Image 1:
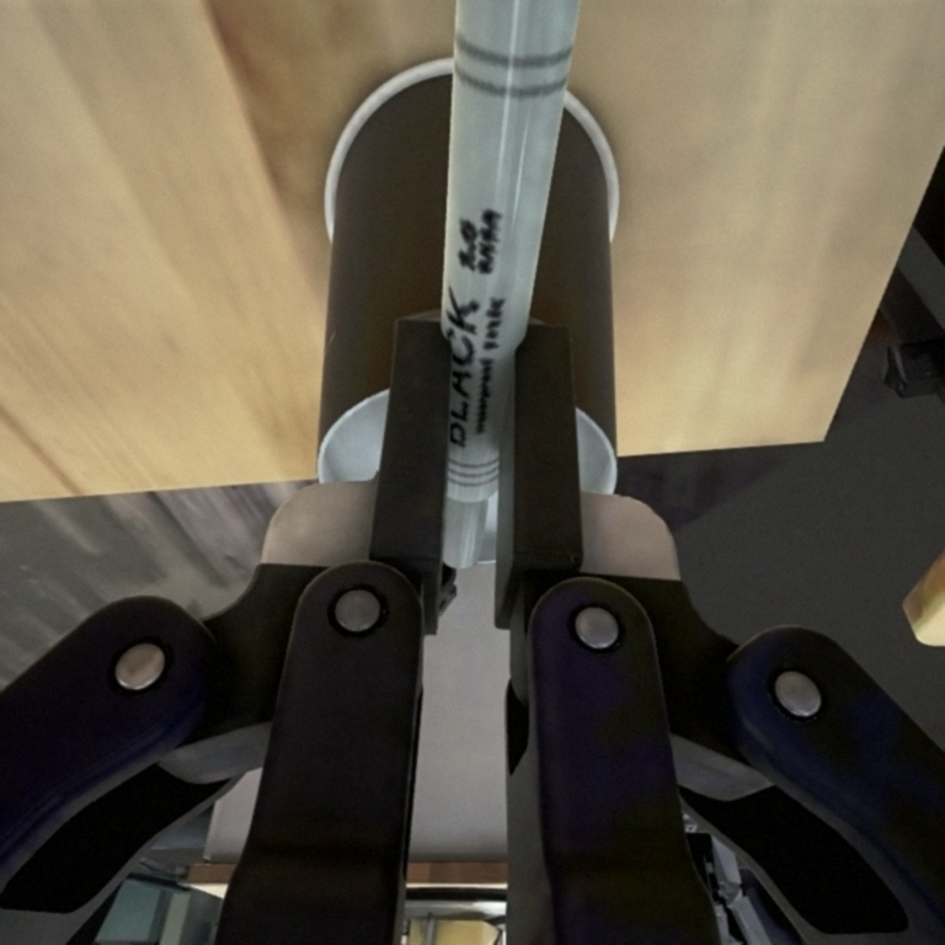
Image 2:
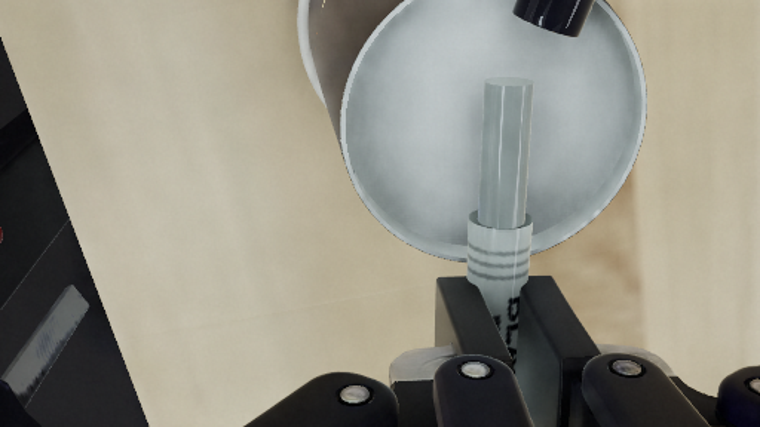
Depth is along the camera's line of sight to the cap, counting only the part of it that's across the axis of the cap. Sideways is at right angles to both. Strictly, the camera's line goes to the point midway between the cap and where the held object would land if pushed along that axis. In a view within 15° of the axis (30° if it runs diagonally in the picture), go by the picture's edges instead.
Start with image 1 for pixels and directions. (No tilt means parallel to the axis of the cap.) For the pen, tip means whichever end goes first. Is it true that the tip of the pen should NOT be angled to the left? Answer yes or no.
no

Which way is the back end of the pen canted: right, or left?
It's canted left.

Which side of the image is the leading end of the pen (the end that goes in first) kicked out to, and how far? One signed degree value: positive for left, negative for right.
-14°

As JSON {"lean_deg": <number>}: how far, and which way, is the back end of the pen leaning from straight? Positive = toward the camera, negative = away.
{"lean_deg": 12}

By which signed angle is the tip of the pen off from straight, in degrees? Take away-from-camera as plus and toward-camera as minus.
+12°

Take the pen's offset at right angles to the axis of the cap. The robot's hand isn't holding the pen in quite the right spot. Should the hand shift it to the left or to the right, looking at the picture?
It should shift it to the left.
